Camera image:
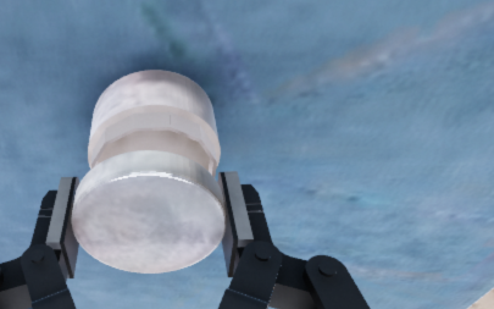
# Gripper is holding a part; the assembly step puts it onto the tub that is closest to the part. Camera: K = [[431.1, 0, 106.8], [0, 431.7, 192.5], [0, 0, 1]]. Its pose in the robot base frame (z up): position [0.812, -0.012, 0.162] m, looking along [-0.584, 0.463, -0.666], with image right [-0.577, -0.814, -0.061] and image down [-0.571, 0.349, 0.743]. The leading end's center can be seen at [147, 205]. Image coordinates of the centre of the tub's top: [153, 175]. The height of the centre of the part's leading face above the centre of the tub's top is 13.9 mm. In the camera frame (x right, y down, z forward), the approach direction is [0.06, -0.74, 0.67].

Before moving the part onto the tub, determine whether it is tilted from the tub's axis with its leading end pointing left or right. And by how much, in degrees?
0 degrees

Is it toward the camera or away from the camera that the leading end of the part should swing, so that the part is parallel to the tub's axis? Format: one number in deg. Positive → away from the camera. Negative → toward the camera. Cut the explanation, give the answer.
-3

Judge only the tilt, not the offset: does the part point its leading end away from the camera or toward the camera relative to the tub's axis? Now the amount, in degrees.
Away, 3 degrees

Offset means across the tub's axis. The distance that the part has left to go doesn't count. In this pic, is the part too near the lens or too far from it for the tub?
Too far

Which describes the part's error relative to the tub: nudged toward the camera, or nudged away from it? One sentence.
It's nudged away from the camera.

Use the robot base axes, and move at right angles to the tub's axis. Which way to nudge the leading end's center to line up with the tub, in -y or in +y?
-y

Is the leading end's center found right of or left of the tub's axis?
Left

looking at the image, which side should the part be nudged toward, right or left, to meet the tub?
right

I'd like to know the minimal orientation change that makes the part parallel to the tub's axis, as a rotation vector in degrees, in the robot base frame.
[-2, -3, 0]

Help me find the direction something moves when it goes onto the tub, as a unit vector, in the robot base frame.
[0.00, 0.00, -1.00]

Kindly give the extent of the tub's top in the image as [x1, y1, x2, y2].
[90, 126, 216, 214]

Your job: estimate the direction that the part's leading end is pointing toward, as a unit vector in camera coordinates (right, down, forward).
[0.07, -0.70, 0.71]

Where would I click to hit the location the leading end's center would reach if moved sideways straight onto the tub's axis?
[153, 200]

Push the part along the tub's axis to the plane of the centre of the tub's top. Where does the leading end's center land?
[147, 180]
